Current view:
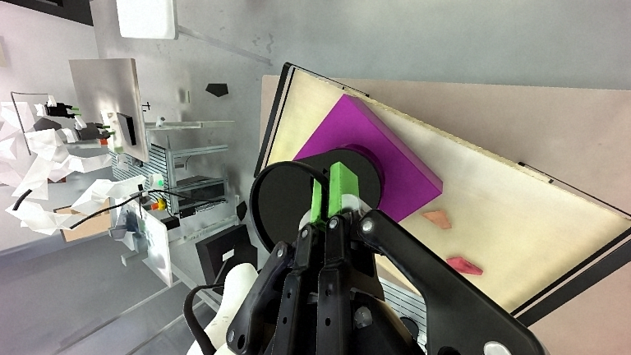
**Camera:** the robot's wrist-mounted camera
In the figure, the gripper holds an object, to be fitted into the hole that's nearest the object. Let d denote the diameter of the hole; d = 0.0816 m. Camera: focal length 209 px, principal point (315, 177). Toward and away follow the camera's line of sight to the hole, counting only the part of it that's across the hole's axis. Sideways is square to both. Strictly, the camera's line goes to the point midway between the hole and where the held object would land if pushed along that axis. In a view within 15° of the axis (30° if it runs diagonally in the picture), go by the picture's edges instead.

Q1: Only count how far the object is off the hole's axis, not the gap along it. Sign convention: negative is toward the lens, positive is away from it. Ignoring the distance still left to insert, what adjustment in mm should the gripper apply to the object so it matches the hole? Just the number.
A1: 5.5
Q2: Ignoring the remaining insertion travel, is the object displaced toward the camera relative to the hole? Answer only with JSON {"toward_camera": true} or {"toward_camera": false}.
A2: {"toward_camera": true}
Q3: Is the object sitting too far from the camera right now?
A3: No
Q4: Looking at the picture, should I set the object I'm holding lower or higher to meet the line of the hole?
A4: higher
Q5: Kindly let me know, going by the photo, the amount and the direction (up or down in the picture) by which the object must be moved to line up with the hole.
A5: Up, 4.6 mm
